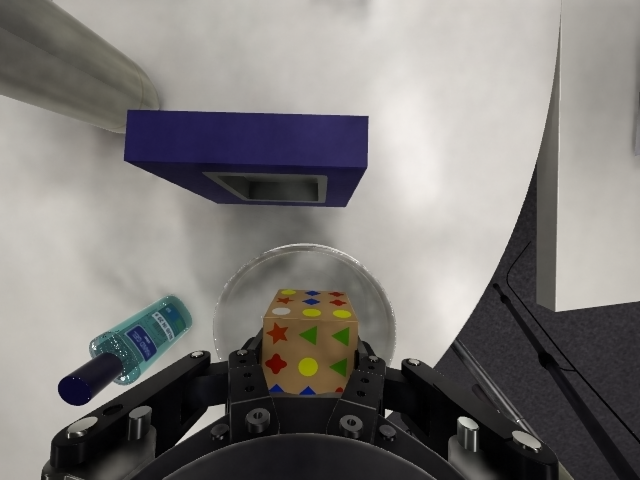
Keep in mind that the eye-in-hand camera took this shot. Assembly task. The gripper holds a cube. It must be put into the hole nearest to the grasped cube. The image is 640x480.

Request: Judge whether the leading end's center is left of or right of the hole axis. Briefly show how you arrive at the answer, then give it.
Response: Leading end at (311, 301), hole at (276, 190)
Gap along the axis ≈ 74.0 mm
Pushed straight in, it lands at (315, 192)
Its miss has a component of 39.1 px right
Scale that way ≈ 1.47 px/mm
Offset = 39.1 / 1.47 = 26.6 mm
So: right
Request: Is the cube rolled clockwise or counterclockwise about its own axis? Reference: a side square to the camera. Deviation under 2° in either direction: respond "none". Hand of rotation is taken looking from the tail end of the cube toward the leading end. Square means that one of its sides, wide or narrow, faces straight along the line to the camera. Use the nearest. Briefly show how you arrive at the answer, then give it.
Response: Across its leading end, its midline runs from (271, 299) to (351, 302)
Square to the camera, that would run from (271, 299) to (351, 302)
So it's rolled about 0°
So: none
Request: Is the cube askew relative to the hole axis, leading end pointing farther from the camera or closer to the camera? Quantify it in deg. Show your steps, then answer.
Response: If it were straight, the cube would be seen about 102° from end-on
It's seen about 110° from end-on
Its tail end leans 110 - 102 = 8° farther from the camera, so its leading end points closer to the camera
So: 8° closer
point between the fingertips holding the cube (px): (310, 341)
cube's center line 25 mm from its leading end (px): (310, 336)
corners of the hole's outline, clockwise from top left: (214, 175), (317, 178), (318, 201), (247, 199)
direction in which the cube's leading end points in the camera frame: [0.04, -1.00, -0.08]
